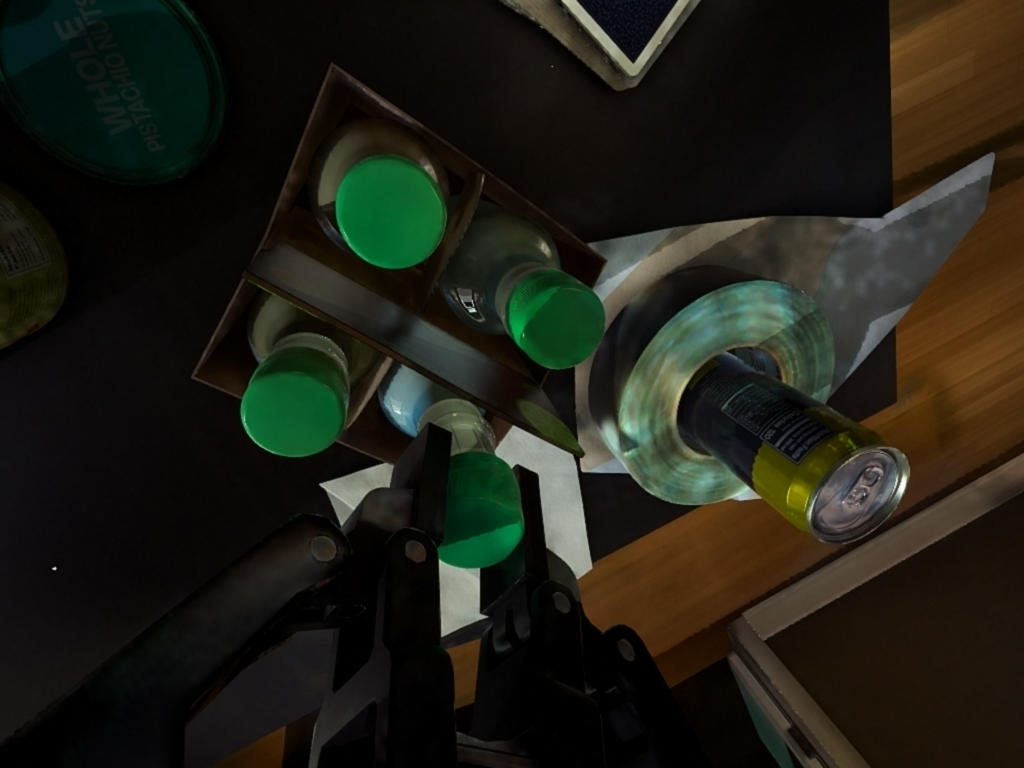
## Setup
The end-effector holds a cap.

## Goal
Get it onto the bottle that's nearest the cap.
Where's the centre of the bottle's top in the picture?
(467, 476)

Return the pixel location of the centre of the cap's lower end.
(471, 486)

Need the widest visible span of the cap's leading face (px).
90 px

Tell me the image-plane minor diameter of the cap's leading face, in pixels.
68 px

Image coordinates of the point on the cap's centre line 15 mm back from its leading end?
(474, 526)

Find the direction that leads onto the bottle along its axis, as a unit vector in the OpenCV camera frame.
[-0.26, -0.39, 0.88]

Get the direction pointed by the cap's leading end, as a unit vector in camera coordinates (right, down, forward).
[-0.11, -0.50, 0.86]

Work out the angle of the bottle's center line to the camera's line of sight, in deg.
35 degrees

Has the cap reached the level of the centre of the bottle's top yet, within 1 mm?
no

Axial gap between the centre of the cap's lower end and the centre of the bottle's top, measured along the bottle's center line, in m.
0.0113 m

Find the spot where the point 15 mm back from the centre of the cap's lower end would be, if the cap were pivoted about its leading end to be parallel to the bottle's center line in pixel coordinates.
(483, 520)

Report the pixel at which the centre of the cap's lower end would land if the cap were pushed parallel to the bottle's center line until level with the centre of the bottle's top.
(464, 465)

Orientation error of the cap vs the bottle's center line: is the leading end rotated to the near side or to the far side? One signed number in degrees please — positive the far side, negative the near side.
-4

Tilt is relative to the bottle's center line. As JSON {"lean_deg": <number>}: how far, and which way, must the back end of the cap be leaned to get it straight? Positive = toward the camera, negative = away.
{"lean_deg": 4}

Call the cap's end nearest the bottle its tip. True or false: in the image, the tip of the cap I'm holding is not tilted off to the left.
True

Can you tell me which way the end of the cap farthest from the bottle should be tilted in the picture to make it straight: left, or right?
Right

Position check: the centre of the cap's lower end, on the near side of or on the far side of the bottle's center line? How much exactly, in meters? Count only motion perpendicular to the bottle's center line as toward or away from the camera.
near side, 0.0041 m
